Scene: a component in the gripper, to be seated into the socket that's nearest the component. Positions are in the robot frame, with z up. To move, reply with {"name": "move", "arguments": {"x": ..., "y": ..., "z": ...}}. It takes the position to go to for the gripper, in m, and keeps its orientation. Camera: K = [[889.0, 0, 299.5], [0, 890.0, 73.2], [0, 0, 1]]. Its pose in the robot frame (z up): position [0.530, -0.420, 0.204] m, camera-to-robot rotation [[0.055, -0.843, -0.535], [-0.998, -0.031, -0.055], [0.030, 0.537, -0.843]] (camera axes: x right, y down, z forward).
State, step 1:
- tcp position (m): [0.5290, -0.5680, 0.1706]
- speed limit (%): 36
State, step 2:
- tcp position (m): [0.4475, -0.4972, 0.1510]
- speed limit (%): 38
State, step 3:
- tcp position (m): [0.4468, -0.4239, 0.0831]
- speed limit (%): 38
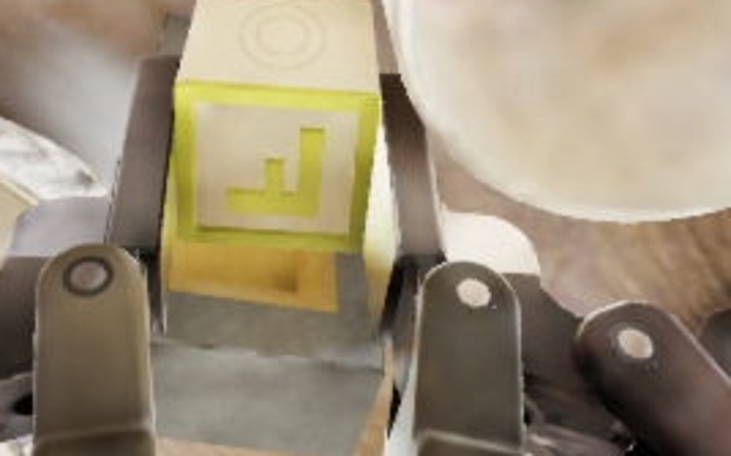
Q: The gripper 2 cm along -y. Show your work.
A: Now at [0.4468, -0.4239, 0.0831]
Move by [0.0000, -0.0200, 0.0000]
x: 0.4468 + 0.0000 = 0.4468
y: -0.4239 - 0.0200 = -0.4439
z: 0.0831 + 0.0000 = 0.0831
Answer: {"name": "move", "arguments": {"x": 0.4468, "y": -0.4439, "z": 0.0831}}
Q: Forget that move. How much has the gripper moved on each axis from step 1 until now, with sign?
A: [-0.0822, 0.1441, -0.0875]
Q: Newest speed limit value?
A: 38%
